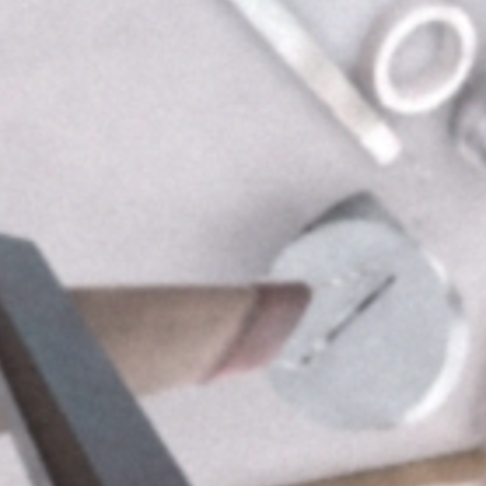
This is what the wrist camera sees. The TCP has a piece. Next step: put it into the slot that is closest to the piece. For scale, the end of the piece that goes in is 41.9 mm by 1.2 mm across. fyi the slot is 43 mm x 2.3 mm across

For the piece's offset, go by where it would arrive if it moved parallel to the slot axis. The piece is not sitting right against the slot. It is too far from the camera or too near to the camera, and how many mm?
Too near to the camera, by 3 mm.
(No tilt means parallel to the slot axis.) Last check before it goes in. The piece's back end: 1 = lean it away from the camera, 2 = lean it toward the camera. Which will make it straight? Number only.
2
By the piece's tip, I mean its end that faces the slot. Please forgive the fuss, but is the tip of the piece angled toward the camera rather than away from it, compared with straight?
Yes
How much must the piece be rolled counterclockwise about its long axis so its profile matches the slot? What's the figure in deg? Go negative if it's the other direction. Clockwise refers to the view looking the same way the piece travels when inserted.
-8
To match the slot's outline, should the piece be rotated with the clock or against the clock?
with
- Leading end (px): (341, 316)
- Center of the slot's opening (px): (348, 320)
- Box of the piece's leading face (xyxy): [303, 263, 380, 368]
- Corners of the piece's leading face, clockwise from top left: (377, 263), (380, 265), (305, 368), (303, 366)
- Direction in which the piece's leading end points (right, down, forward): [0.42, 0.22, 0.88]
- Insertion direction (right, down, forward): [0.35, 0.36, 0.87]
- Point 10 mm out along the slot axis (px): (339, 317)
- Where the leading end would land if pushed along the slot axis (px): (358, 321)
